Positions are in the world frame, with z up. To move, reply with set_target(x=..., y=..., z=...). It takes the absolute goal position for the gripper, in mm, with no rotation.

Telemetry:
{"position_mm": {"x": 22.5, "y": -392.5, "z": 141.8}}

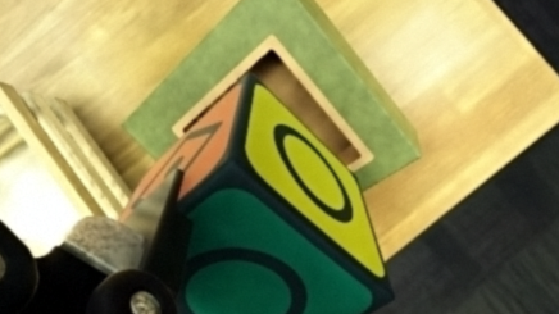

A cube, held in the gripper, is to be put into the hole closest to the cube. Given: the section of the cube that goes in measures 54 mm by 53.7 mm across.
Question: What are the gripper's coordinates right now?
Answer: {"x": 22.5, "y": -392.5, "z": 141.8}

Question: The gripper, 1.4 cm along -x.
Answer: set_target(x=8.5, y=-392.5, z=141.8)
